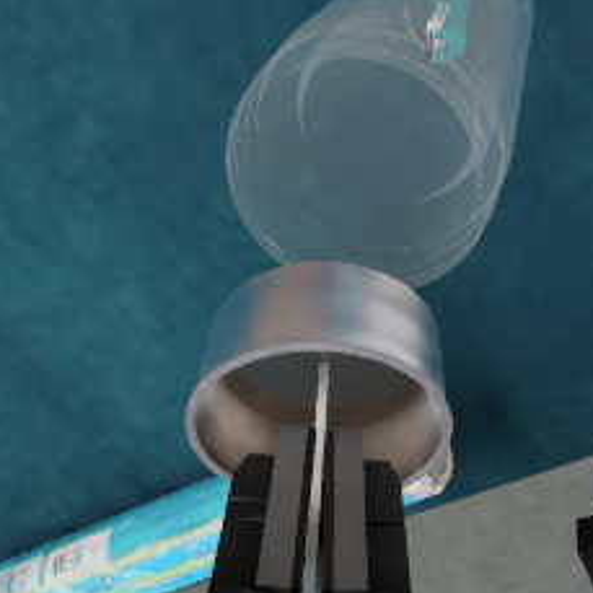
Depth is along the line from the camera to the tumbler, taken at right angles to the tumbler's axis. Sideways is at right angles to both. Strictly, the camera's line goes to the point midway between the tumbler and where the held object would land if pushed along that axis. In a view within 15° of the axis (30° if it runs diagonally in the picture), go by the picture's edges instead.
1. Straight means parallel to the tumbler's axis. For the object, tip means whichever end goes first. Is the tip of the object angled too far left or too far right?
Too far left
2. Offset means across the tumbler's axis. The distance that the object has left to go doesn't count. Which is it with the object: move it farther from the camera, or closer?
Move it closer to the camera, 26.0 mm.
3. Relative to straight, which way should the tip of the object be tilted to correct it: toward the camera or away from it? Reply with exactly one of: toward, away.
away
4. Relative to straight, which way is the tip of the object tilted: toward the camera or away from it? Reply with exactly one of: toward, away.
toward
